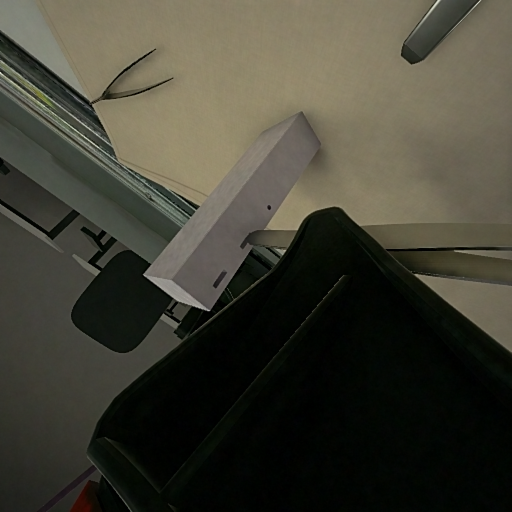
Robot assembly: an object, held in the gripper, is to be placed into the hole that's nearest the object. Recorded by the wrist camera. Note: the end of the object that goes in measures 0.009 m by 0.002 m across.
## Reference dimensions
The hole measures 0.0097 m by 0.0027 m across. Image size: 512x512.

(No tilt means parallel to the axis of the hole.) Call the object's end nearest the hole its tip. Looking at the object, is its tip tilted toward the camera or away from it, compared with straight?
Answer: away
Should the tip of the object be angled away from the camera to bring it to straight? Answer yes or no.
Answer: no
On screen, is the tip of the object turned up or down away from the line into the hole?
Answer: up
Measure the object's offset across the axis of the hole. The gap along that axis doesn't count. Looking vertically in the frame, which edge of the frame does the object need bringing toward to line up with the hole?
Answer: The bottom edge
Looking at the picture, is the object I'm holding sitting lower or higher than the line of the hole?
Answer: higher
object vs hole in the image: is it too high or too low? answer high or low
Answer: high
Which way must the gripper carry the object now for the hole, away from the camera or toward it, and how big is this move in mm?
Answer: Away from the camera, 2.8 mm.
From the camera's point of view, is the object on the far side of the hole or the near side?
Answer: The near side
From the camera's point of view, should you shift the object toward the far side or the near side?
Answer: The far side
